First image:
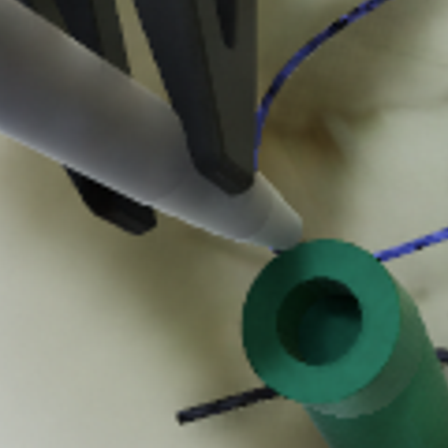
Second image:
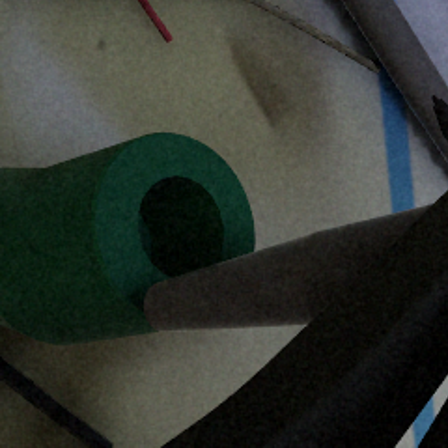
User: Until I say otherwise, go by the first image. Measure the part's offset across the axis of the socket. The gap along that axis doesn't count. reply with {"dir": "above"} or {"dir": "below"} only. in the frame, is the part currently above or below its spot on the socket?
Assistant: {"dir": "above"}
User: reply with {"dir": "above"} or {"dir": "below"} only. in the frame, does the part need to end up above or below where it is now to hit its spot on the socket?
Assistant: {"dir": "below"}
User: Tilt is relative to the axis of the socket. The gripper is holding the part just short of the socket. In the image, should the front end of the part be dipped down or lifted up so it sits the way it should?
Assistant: down
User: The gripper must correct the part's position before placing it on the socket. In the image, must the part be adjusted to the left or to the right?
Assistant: To the right
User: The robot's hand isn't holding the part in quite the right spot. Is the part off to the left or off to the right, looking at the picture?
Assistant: It's off to the left.
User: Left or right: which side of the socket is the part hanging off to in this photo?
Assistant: left
